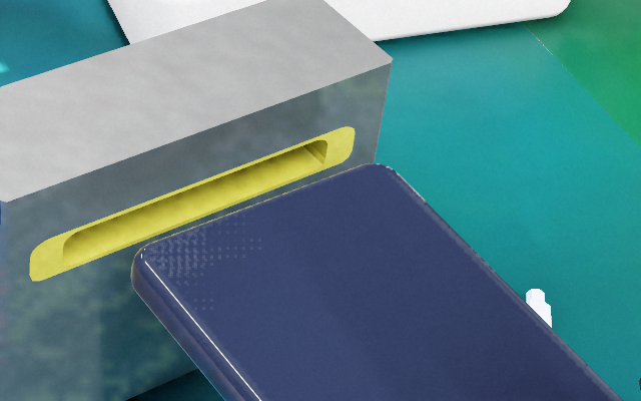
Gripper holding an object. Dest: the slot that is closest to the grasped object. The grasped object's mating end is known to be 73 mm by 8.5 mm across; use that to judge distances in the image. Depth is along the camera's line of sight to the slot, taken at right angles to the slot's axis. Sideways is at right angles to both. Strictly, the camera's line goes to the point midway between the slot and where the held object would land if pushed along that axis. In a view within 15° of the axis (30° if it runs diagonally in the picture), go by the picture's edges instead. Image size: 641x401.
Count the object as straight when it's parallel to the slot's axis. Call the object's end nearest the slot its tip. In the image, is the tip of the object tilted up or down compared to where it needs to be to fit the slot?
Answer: up

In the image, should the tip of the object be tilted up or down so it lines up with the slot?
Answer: down

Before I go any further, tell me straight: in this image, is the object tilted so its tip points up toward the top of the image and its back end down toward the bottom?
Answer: Yes

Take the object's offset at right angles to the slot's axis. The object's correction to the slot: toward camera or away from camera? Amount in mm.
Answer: Toward camera, 2.7 mm.

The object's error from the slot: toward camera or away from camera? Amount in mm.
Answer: Away from camera, 2.7 mm.

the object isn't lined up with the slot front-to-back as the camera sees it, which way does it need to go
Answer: forward, toward the camera

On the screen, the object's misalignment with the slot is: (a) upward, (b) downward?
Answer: (a) upward
